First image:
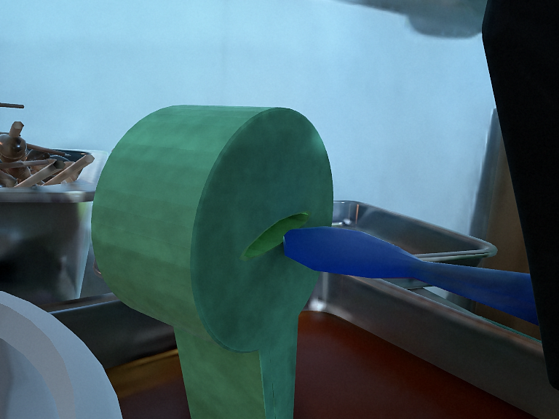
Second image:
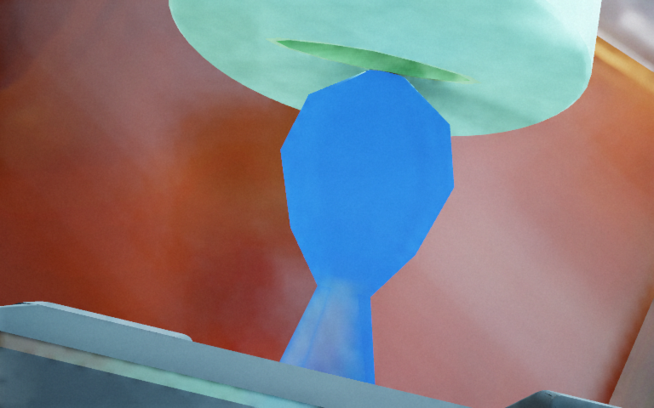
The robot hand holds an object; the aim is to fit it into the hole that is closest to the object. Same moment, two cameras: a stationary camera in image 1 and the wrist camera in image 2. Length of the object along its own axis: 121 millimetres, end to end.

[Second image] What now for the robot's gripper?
Tilt the object's back end 2° nearer to the camera, pivoting on its leading end. Move the object 3.2 mm to the left and 1.7 mm nearer to the camera. Then guide it straight in.
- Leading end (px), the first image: (289, 234)
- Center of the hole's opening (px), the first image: (279, 232)
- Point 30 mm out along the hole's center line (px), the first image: (365, 250)
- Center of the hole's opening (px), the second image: (372, 60)
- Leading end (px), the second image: (386, 75)
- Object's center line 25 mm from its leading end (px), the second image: (360, 197)
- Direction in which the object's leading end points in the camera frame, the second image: [0.21, -0.96, 0.19]
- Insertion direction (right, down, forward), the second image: [0.21, -0.95, 0.22]
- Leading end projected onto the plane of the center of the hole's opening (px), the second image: (388, 67)
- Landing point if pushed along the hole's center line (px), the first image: (285, 233)
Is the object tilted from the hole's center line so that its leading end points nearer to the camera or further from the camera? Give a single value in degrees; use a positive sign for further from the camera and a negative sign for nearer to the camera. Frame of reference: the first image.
-1
